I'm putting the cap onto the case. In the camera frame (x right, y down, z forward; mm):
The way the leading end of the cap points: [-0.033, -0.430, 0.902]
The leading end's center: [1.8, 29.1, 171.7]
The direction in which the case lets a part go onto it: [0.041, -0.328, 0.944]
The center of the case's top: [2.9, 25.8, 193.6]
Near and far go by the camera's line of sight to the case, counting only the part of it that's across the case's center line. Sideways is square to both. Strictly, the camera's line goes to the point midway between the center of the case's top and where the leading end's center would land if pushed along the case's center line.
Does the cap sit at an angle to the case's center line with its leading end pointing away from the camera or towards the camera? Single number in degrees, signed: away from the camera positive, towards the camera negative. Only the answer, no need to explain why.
-6
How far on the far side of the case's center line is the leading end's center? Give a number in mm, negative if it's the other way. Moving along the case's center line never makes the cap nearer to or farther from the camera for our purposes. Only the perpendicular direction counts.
-4
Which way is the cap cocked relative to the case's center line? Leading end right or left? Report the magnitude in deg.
Left, 5 degrees
